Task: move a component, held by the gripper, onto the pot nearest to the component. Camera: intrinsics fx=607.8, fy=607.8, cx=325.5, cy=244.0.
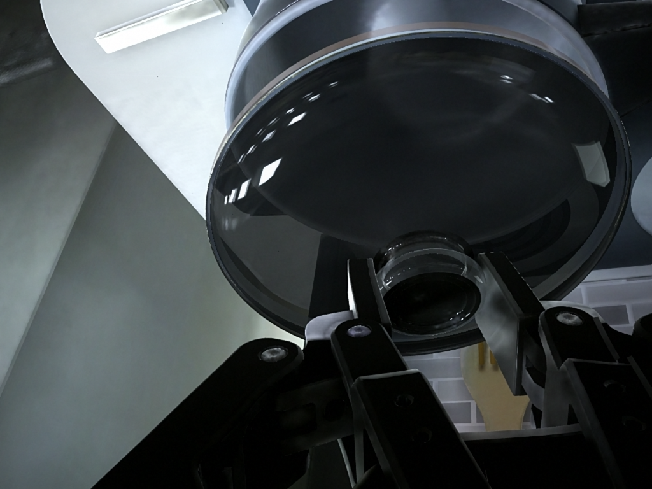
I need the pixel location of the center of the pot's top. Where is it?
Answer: x=408, y=148

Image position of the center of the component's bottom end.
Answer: x=412, y=214

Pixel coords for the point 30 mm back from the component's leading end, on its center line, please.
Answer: x=427, y=290

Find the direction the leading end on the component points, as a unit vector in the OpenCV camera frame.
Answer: [-0.04, -0.72, 0.69]

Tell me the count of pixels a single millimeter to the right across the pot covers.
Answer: 3.0

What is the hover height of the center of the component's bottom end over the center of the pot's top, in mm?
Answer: 28 mm

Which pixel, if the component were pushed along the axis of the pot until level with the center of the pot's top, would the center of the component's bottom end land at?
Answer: x=414, y=146

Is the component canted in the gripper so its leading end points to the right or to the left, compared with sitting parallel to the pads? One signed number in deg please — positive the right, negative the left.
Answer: 1

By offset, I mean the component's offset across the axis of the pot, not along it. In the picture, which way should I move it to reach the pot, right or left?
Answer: left

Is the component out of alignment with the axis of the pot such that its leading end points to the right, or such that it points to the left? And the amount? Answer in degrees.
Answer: left, 9°

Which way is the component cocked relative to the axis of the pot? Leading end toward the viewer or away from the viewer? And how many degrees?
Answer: away, 9°

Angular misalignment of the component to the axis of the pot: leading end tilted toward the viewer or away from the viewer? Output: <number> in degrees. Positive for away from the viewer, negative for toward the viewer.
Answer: 9
